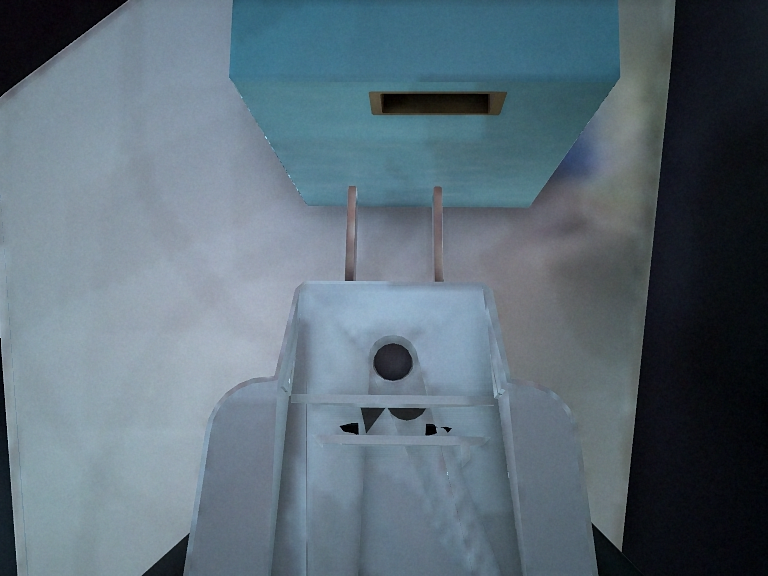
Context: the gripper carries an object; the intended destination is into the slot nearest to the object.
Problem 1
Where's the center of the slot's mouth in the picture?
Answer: (436, 103)
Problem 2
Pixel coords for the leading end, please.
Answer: (395, 193)
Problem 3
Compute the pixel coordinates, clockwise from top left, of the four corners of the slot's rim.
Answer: (380, 93), (495, 93), (489, 113), (382, 113)
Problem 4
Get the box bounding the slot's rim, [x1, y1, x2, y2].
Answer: [380, 93, 495, 113]
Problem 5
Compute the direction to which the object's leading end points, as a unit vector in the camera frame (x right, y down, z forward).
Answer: [0.02, -0.94, 0.33]
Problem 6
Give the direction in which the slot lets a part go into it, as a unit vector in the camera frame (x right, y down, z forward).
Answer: [0.02, -0.99, 0.13]
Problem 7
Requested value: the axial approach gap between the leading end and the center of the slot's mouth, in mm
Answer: 12
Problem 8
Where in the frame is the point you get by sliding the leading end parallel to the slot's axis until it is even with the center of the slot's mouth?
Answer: (396, 117)
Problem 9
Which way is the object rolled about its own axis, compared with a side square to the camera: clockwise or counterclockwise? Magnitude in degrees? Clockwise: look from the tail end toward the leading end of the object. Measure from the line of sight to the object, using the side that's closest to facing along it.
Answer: 0.3° counterclockwise
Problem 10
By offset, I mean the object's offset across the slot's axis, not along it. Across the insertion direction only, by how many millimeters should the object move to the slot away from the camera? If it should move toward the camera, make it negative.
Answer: -5 mm
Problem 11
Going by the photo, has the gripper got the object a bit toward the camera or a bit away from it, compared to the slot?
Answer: A bit away from the camera, 5 mm.
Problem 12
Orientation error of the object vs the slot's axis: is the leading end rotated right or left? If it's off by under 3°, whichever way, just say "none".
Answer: none
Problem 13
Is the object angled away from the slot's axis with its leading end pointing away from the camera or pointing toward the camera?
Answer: Away
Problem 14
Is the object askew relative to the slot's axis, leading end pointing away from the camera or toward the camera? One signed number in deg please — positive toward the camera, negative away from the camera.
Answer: -12.0
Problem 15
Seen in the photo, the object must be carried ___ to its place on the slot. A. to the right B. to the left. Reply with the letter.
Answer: A
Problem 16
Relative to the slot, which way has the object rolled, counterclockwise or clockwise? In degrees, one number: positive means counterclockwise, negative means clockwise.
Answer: -1.1
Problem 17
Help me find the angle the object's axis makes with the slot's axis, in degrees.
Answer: 12.0
